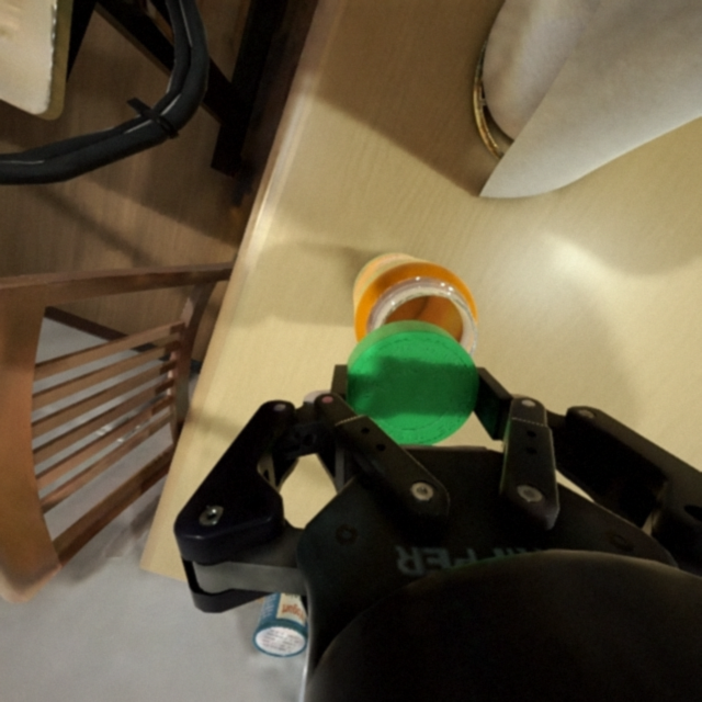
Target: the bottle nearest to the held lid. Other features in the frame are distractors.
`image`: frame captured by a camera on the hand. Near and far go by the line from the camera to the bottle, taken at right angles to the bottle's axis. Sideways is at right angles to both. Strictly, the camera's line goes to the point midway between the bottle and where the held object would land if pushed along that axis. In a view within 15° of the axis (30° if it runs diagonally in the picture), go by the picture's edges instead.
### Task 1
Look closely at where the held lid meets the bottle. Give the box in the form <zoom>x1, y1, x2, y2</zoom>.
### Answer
<zoom>270, 210, 540, 480</zoom>
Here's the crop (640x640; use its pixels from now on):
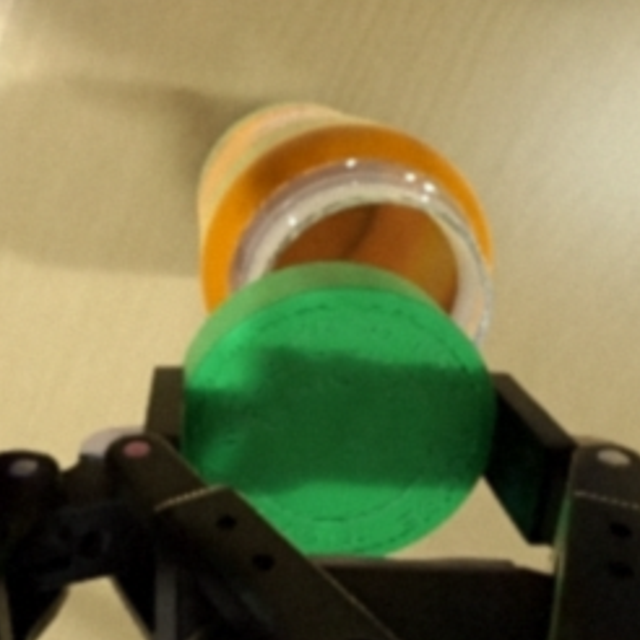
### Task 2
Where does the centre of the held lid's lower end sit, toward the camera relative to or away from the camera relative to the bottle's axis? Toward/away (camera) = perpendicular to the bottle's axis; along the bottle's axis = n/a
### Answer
Away
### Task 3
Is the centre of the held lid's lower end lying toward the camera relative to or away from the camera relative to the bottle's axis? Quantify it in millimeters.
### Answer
6.4 mm away
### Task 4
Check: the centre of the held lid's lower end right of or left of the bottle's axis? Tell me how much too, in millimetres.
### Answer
21.1 mm left
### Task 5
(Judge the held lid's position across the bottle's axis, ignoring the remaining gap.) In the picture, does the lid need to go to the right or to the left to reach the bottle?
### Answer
It needs to go to the right.
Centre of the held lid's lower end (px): [321, 401]
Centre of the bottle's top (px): [371, 314]
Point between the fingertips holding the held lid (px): [320, 394]
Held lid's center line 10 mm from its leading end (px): [329, 421]
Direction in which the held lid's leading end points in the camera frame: [0.00, -0.37, 0.93]
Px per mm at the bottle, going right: 4.0
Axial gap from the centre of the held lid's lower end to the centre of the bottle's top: 18.3 mm
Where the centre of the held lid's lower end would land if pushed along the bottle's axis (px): [309, 371]
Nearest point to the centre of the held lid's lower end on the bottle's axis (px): [390, 339]
